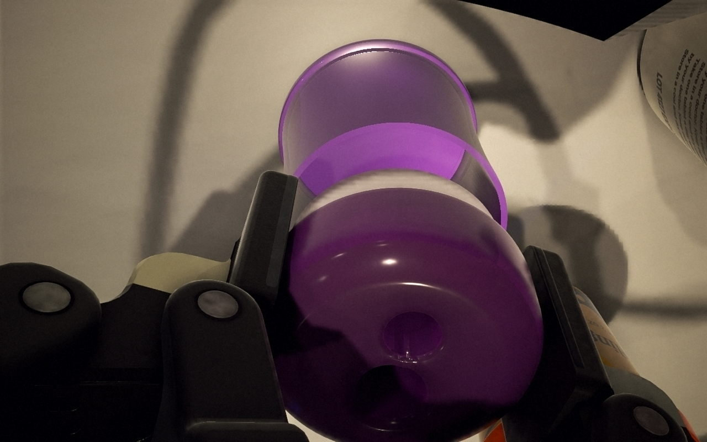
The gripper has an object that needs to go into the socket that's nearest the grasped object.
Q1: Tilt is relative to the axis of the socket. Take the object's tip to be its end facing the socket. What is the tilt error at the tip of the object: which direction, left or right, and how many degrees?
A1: Right, 3°
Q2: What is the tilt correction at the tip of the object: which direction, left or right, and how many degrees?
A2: Left, 3°
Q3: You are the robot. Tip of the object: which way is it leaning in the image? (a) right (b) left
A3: a
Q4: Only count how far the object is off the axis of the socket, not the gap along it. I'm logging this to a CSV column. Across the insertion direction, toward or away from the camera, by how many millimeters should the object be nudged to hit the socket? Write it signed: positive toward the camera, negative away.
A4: 3.6
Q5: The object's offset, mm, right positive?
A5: -0.7 mm
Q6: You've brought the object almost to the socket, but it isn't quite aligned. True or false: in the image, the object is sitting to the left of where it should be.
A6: True
